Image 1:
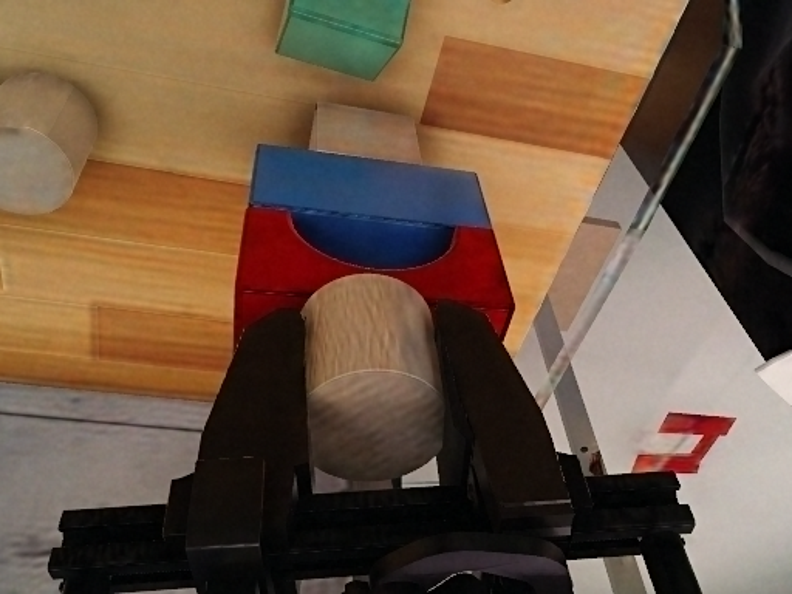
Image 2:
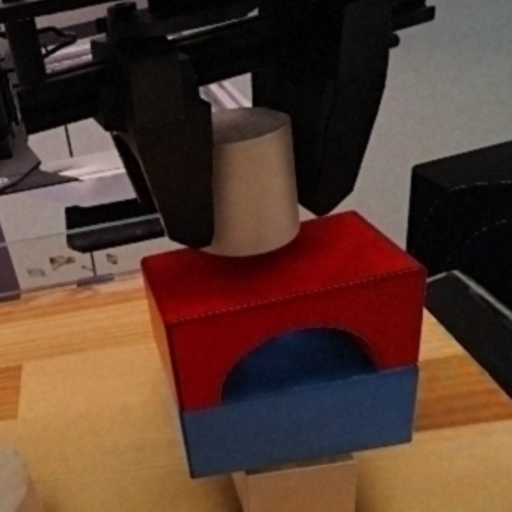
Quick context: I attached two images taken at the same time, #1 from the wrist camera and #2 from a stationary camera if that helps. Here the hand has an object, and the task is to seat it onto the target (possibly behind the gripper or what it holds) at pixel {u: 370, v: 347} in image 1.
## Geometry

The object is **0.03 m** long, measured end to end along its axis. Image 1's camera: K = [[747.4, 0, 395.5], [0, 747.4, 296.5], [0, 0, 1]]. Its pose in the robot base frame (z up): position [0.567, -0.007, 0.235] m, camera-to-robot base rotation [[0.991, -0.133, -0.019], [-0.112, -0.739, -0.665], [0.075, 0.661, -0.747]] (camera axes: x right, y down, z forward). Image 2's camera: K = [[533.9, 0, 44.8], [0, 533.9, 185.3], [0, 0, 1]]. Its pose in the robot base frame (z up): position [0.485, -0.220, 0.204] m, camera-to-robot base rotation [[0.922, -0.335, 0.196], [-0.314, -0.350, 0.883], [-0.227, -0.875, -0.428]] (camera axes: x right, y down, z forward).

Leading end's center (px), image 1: x=365, y=327
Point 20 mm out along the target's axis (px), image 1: x=375, y=417
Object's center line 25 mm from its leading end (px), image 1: x=371, y=412
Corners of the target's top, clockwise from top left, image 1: x=234, y=287, x=518, y=308, x=485, y=397, x=231, y=384
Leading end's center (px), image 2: x=241, y=229
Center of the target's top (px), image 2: x=268, y=261
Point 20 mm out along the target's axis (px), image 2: x=264, y=192
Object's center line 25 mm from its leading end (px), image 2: x=229, y=141
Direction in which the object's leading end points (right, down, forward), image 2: [0.24, 0.91, 0.34]
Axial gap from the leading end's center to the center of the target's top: 4 mm
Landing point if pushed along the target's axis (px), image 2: x=242, y=243
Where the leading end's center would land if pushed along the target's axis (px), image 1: x=364, y=314
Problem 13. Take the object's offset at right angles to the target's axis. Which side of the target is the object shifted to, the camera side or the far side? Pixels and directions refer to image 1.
The camera side, 10 mm.
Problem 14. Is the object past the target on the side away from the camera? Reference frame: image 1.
No
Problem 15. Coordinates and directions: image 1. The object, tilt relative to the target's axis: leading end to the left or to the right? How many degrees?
0 degrees
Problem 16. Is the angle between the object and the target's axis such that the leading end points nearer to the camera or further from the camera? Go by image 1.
Further
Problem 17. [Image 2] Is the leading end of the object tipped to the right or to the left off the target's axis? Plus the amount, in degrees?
Right, 2 degrees
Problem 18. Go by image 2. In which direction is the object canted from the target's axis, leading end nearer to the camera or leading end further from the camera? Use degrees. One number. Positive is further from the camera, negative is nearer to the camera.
-5
